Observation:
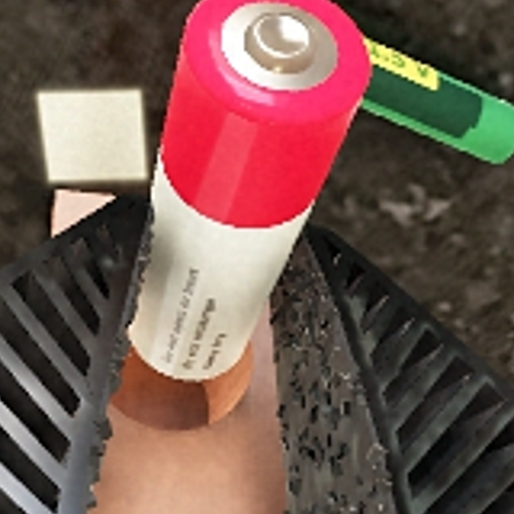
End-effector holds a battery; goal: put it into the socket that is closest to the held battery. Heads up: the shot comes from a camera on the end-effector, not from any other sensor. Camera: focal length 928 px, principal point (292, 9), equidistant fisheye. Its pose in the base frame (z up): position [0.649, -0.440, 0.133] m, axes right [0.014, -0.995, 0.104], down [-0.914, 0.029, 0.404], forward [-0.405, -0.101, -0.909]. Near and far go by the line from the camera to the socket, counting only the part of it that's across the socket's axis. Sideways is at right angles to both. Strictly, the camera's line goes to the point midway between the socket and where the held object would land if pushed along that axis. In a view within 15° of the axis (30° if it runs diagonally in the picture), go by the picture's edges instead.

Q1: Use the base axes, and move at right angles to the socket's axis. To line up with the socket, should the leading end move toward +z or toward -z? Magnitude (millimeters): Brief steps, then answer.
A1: Move to the right ≈ -0.4 mm, along [-0.36, -0.88, 0.31]
Move further from the camera ≈ -2.3 mm, along [0.35, -0.43, -0.83]
z: -0.4 × 0.31 + -2.3 × -0.83 = 1.8 mm
Answer: +z, 1.8 mm

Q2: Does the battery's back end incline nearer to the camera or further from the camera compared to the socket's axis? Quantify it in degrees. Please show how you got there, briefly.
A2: Leading end at (188, 325)
50 mm back along its center line: (283, 36)
If it were straight, that would be at (301, 95)
The difference has a component of 48.3 px further from the camera
At about 11.17 px/mm, that's 48.3 / 11.17 = 4.3 mm
Its back end leans asin(4.3 / 50) = 5° that way, so its leading end points nearer to the camera
Answer: Further, 5°

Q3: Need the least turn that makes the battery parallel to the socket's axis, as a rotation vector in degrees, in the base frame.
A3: [-1, -6, -1]

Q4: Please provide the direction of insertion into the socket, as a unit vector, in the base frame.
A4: [-0.86, 0.19, -0.47]

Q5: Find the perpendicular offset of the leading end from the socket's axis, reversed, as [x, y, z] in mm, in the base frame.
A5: [-0.7, 1.4, 1.8]

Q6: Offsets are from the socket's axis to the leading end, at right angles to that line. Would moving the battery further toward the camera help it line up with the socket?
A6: Yes

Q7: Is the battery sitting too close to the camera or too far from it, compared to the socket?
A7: Too far

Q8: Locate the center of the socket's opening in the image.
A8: (171, 351)

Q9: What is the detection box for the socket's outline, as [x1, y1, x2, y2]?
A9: [89, 275, 253, 430]

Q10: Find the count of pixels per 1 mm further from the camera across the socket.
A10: 7.9

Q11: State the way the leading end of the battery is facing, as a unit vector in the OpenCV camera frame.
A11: [-0.22, 0.69, 0.69]

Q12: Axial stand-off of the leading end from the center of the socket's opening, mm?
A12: 4.3 mm

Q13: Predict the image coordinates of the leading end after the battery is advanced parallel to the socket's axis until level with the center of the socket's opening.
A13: (182, 336)

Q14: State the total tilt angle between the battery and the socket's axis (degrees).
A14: 6°
